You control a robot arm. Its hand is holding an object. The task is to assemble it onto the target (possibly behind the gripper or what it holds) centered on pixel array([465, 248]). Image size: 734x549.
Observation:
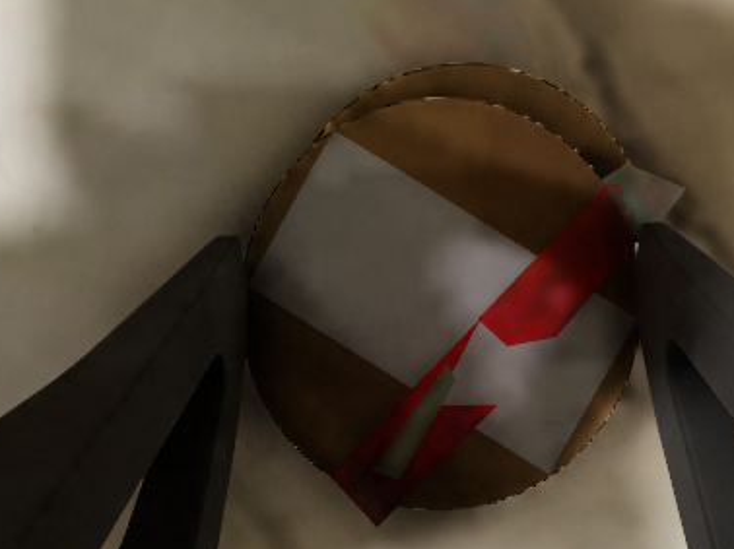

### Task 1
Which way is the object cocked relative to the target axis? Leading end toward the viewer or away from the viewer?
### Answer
Away
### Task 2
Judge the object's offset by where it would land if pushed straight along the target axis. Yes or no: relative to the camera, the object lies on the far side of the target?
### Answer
Yes
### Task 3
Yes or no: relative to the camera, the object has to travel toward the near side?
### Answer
Yes
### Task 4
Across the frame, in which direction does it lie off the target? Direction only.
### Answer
left
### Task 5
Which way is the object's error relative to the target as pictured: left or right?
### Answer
Left
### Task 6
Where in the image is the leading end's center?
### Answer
(442, 295)
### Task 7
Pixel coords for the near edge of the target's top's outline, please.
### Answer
(433, 64)
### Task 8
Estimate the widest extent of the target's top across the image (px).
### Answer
373
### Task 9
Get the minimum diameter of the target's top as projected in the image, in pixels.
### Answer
364
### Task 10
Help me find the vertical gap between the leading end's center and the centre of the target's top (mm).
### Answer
7.3
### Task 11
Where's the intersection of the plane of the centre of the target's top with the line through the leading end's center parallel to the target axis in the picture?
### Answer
(440, 278)
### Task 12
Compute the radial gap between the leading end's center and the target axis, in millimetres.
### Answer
5.9
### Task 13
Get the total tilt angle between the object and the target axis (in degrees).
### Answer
8.8
